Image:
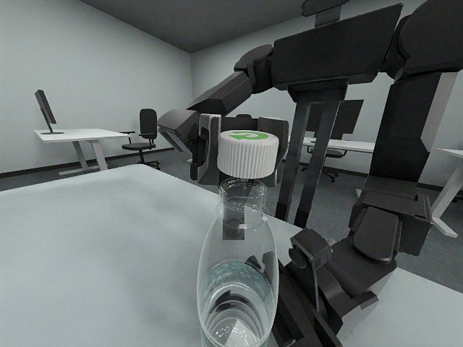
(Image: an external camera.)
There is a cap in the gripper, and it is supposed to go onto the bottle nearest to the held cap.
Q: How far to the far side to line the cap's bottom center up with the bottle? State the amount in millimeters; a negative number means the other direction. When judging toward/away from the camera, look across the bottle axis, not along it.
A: -3.2

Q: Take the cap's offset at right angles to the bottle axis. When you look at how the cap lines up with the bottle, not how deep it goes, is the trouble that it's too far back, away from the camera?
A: Yes

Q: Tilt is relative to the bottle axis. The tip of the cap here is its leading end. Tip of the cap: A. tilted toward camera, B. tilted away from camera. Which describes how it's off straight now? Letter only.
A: B

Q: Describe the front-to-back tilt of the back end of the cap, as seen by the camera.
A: Leaning toward the camera
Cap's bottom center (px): (245, 165)
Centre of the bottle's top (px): (243, 185)
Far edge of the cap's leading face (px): (245, 156)
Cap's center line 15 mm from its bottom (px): (247, 138)
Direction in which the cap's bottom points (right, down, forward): [-0.04, 0.89, 0.45]
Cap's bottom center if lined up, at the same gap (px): (244, 167)
